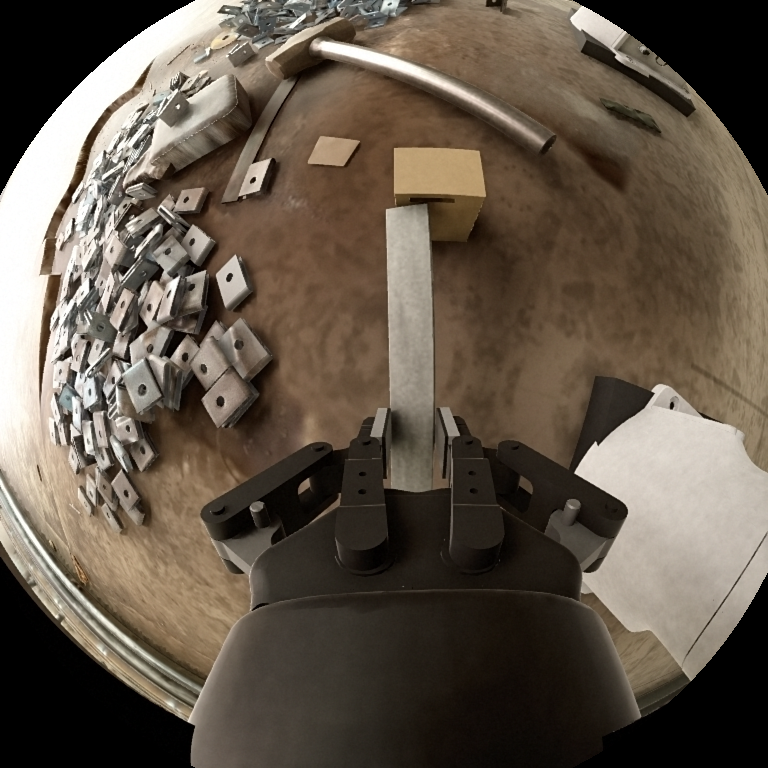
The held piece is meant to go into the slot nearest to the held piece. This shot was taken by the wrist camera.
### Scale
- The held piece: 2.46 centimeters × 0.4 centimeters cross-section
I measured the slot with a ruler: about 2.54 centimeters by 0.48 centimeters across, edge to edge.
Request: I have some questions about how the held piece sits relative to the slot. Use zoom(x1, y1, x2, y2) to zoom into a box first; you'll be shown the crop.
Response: zoom(330, 150, 540, 360)
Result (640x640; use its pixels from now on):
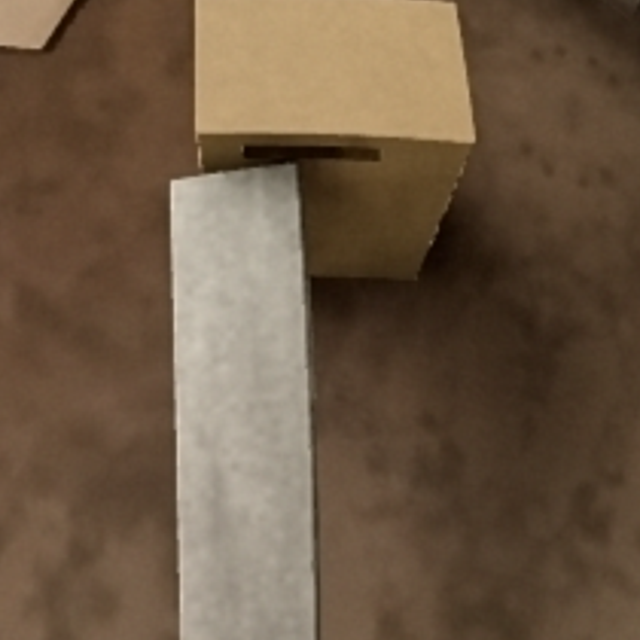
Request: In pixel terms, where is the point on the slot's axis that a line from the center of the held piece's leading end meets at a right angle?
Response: (313, 159)
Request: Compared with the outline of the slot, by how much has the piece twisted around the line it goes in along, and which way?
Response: Anticlockwise, 15°.
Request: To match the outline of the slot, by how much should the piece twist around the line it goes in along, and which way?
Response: Clockwise, 15°.
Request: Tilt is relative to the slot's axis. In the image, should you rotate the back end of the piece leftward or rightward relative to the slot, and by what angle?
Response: Leftward, 2°
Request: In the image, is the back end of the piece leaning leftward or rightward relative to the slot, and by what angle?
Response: Rightward, 2°
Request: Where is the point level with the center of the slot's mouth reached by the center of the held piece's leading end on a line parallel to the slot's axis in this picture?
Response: (235, 166)
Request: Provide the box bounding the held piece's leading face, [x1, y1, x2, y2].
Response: [169, 160, 303, 188]
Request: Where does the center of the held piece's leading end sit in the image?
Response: (235, 174)
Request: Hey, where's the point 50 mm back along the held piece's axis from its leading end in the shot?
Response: (245, 428)
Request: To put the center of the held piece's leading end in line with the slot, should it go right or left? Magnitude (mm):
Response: right, 14 mm
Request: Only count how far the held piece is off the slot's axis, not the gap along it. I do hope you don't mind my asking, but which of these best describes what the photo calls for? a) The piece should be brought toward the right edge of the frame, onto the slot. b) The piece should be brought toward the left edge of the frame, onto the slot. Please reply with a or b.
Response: a
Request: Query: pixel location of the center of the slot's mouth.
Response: (313, 152)
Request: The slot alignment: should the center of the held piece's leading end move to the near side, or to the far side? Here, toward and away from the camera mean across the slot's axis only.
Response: near side
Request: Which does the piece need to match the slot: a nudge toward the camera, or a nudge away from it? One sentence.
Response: It needs a nudge toward the camera.
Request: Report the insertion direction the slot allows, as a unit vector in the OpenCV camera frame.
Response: [0.01, -1.00, -0.07]
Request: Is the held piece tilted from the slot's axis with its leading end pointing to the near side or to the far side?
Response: near side
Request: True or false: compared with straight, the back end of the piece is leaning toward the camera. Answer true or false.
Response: false
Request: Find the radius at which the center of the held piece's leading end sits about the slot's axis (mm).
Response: 15 mm
